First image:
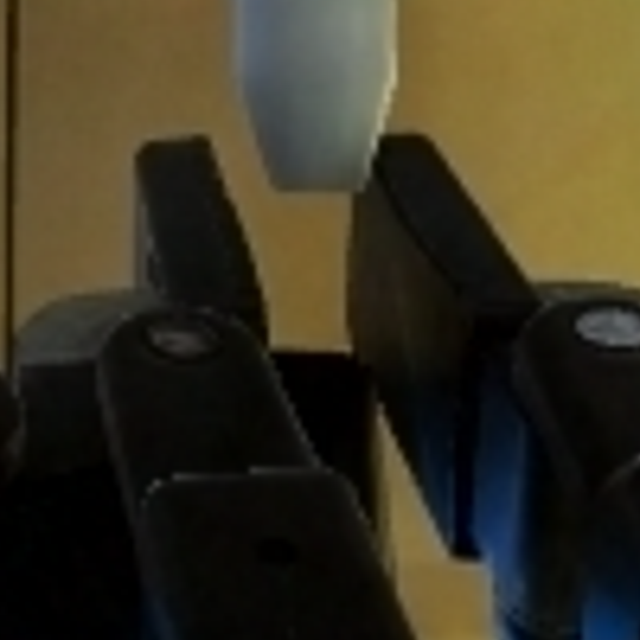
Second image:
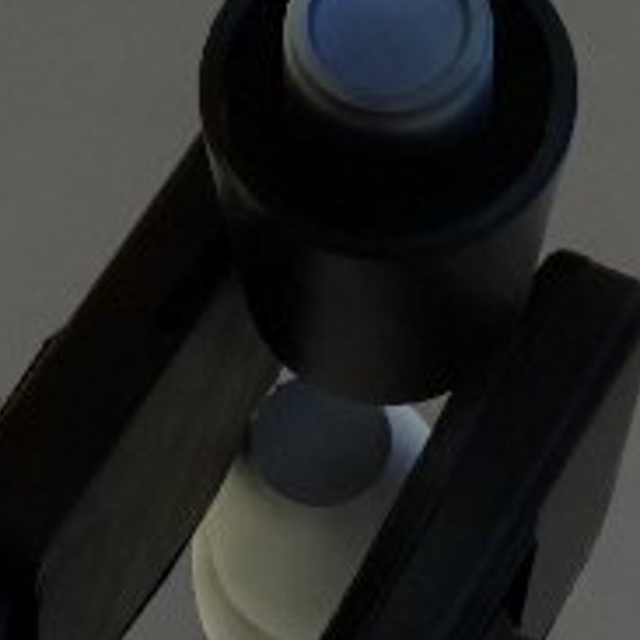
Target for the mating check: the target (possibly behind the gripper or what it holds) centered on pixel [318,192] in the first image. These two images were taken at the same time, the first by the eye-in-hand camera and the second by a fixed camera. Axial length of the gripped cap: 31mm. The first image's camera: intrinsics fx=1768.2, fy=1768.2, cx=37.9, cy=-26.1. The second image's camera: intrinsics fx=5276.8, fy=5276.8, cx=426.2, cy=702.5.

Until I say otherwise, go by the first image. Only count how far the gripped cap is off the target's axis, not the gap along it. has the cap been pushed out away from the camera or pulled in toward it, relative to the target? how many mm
pushed out away from the camera, 4.9 mm
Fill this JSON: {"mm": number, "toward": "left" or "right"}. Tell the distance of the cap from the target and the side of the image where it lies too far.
{"mm": 2.9, "toward": "left"}
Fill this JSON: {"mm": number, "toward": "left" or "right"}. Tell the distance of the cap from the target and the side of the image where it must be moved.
{"mm": 2.9, "toward": "right"}
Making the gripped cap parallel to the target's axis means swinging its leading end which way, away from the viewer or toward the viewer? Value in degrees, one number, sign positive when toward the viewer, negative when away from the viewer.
-5
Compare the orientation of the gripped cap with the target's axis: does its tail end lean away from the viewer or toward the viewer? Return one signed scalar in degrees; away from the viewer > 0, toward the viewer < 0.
5
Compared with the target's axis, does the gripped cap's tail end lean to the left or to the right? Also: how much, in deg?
0°
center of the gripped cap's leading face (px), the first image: (288,360)
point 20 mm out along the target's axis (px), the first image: (322,420)
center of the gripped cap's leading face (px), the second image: (386,280)
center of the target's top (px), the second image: (321,439)
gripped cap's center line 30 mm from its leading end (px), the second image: (389,26)
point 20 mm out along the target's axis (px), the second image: (310,323)
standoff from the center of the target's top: 15.1 mm
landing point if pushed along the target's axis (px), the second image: (390,369)
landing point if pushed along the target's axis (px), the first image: (286,193)
